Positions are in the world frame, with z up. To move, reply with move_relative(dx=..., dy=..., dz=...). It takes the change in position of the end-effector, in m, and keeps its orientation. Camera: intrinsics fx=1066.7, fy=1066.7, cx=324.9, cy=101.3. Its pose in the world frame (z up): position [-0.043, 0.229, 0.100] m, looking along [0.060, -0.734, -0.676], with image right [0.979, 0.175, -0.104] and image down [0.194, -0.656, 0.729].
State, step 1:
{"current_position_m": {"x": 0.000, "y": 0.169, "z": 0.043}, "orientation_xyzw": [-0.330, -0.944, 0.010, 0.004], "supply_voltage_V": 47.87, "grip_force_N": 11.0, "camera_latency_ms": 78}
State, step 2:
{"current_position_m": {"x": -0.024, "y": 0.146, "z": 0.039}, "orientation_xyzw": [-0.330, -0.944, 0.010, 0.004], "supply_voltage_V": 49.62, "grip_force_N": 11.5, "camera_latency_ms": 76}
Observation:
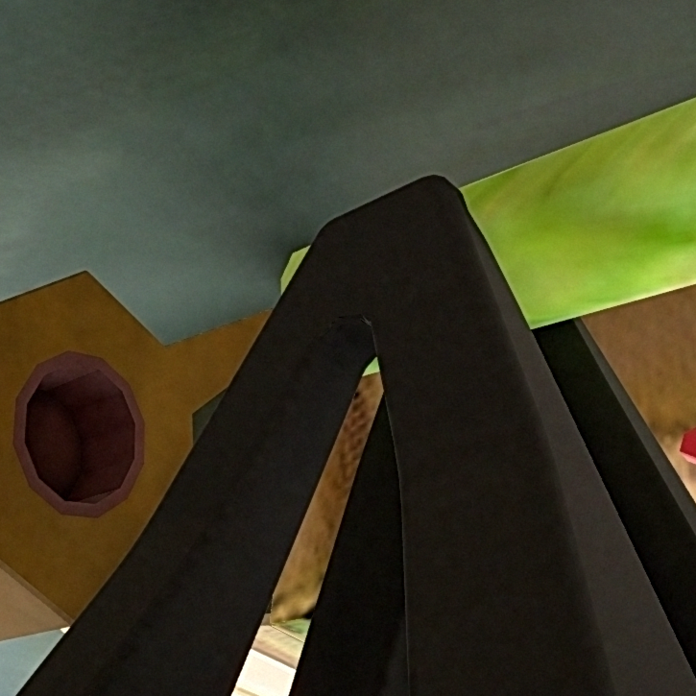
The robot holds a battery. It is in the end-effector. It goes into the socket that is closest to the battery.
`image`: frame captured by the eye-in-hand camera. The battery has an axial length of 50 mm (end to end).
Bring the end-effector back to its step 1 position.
move_relative(dx=0.024, dy=0.023, dz=0.004)
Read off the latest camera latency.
76 ms
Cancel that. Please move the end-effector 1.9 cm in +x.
move_relative(dx=0.019, dy=0.000, dz=0.000)
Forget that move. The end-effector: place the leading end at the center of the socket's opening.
move_relative(dx=-0.022, dy=-0.023, dz=0.006)
